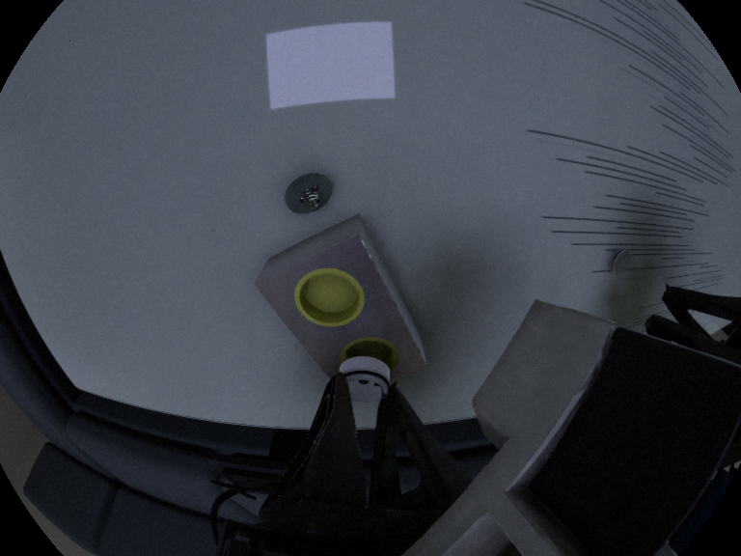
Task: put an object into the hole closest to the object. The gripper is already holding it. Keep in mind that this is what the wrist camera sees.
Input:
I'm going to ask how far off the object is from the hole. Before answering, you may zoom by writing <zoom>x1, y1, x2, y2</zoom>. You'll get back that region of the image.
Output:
<zoom>320, 320, 430, 430</zoom>
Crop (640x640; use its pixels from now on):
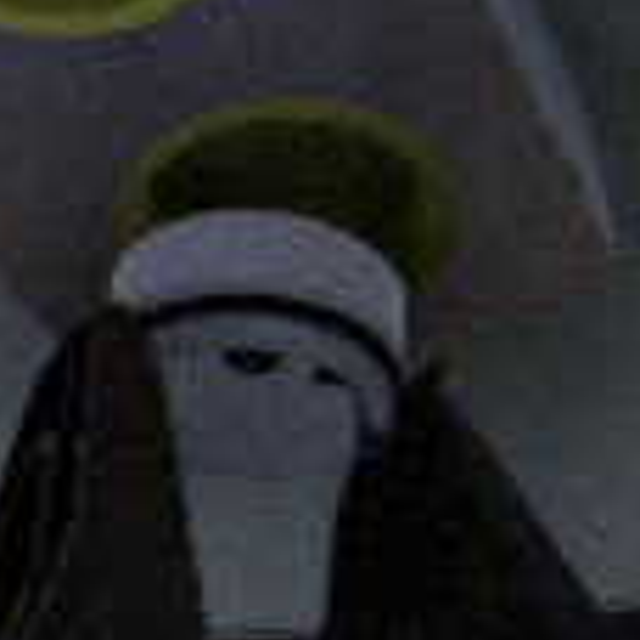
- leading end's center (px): [257, 295]
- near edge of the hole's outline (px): [284, 117]
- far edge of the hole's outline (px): [288, 324]
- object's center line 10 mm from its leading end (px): [250, 385]
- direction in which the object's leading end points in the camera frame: [0.04, -0.59, 0.80]
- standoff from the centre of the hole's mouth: 5.0 mm
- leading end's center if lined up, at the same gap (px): [288, 267]
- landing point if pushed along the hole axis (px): [256, 255]
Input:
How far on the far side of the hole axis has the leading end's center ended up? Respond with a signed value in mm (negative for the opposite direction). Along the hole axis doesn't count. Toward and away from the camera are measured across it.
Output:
3.8
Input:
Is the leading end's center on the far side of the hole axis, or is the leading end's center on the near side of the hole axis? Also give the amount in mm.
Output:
far side, 3.8 mm
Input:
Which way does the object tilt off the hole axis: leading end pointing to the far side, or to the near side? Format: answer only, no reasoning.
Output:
near side
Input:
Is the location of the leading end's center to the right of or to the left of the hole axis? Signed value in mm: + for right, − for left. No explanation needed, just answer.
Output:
-3.0
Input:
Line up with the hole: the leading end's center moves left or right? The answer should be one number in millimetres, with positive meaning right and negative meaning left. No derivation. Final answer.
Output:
3.0
